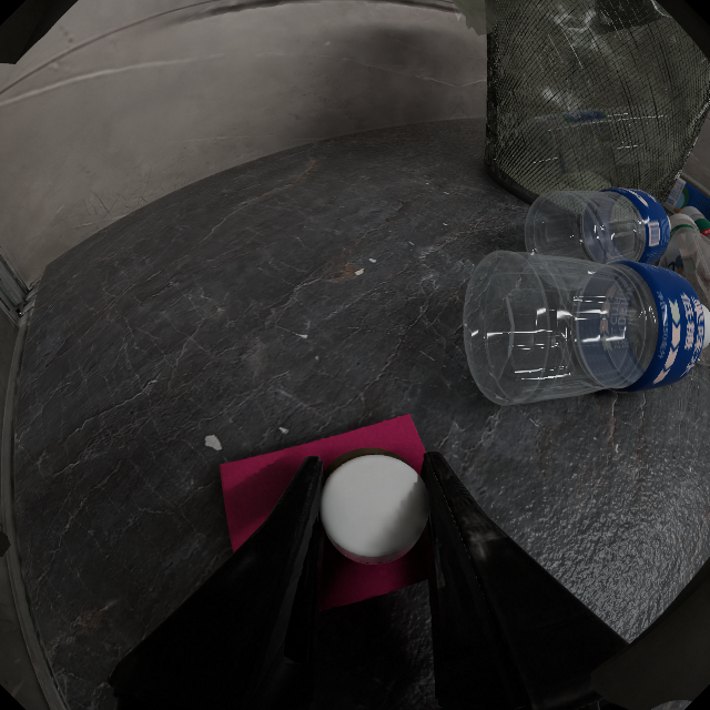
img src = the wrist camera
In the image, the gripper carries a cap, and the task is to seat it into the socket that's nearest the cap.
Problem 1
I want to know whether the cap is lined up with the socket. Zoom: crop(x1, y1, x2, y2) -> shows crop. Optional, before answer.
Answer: crop(290, 410, 510, 630)
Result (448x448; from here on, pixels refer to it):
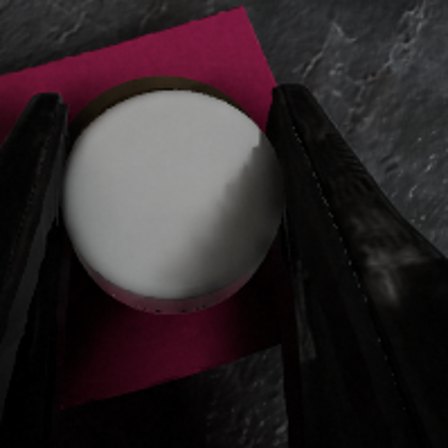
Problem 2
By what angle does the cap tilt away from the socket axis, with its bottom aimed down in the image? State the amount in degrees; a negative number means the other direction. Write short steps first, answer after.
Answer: Bottom at [171, 218]
10 mm back along its center line: [172, 200]
If it were straight, that would be at [172, 207]
The difference has a component of 7.0 px up in the image
At about 7.06 px/mm, that's 7.0 / 7.06 = 1.0 mm
Its back end leans asin(1.0 / 10) = 6° that way, so its bottom points down in the image
Answer: 6
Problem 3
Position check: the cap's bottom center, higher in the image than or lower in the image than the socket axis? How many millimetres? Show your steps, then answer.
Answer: Bottom at [171, 218], socket at [162, 177]
Gap along the axis ≈ 7.8 mm
Pushed straight in, it lands at [171, 225]
Its miss has a component of 48.0 px down in the image
Scale that way ≈ 5.93 px/mm
Offset = 48.0 / 5.93 = 8.1 mm
Answer: lower, 8.1 mm
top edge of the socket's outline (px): [160, 87]
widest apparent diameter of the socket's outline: 193 px
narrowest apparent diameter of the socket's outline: 183 px
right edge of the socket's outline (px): [258, 173]
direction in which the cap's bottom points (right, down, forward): [0.04, 0.67, 0.74]
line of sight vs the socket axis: 12 degrees
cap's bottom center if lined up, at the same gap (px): [161, 167]
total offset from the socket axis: 8.2 mm
